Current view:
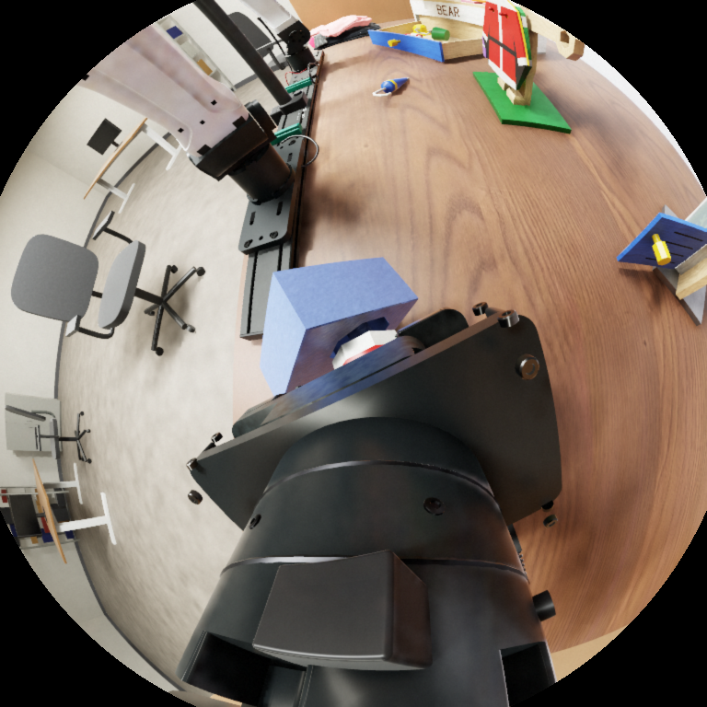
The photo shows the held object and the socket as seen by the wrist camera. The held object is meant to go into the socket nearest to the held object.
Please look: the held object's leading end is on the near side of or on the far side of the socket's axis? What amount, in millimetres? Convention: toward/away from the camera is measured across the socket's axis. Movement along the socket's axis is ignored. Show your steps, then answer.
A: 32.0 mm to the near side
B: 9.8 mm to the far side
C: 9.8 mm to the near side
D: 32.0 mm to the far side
Leading end at (367, 351), socket at (360, 340)
Gap along the axis ≈ 11.5 mm
Pushed straight in, it lands at (357, 335)
Its miss has a component of 5.5 px to the near side
Scale that way ≈ 0.56 px/mm
Offset = 5.5 / 0.56 = 9.8 mm
So: C
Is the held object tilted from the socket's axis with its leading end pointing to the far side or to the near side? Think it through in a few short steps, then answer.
If it were straight, the held object would be seen about 73° from end-on
It's seen about 63° from end-on
Its back end leans 73 - 63 = 10° to the near side, so its leading end points to the far side
So: Far side
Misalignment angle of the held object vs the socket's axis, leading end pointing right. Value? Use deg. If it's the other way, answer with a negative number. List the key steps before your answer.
Leading end at (367, 351)
10 mm back along its center line: (373, 365)
If it were straight, that would be at (377, 364)
The difference has a component of 3.3 px left
At about 1.76 px/mm, that's 3.3 / 1.76 = 1.9 mm
Its back end leans asin(1.9 / 10) = 11° that way, so its leading end points right
So: 11
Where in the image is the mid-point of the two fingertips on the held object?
(380, 374)
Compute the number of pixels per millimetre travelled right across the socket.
1.6
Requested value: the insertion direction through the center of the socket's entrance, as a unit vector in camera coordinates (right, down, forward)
[-0.52, -0.79, 0.31]
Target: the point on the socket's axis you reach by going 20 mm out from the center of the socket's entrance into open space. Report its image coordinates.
(378, 365)
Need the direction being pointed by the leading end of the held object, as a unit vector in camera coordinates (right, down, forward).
[-0.31, -0.83, 0.46]
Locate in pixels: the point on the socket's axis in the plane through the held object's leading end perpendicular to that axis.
(370, 354)
